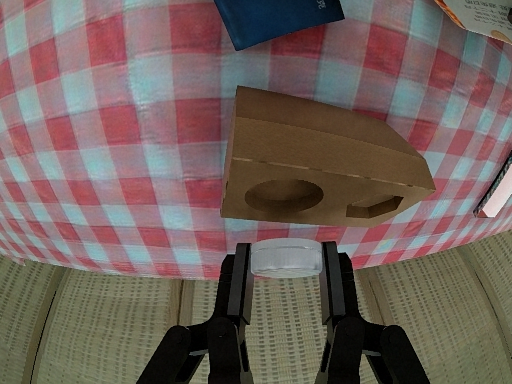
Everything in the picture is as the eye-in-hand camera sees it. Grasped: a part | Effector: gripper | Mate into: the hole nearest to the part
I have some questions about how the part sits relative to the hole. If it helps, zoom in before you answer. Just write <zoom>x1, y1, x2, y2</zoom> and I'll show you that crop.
<zoom>200, 150, 360, 310</zoom>
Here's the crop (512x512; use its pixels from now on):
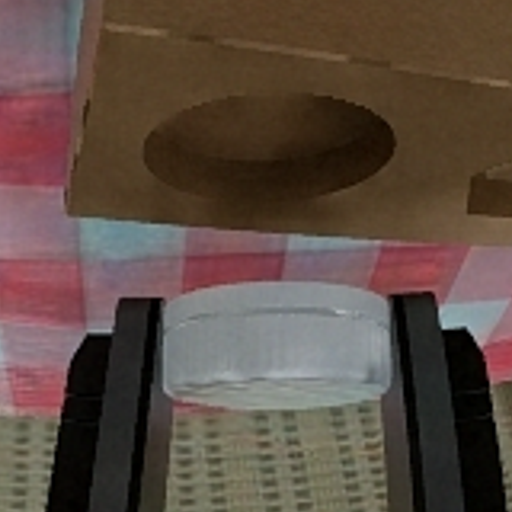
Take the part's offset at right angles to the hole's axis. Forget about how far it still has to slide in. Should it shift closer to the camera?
Yes
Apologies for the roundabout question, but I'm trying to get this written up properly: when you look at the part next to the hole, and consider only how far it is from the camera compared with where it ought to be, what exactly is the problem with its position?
It's too far from the camera
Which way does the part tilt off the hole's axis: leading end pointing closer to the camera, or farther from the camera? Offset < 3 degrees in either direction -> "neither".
neither
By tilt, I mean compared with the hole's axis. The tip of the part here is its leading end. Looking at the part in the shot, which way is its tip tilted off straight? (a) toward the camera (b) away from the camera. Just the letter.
b
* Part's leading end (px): [276, 313]
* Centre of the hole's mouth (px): [269, 156]
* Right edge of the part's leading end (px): [388, 309]
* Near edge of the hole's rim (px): [265, 92]
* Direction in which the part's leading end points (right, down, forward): [0.04, -0.88, 0.48]
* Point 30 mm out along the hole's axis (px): [275, 354]
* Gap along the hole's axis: 20.9 mm
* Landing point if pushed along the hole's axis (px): [272, 191]
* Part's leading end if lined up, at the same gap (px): [274, 291]
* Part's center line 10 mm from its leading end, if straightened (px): [278, 375]
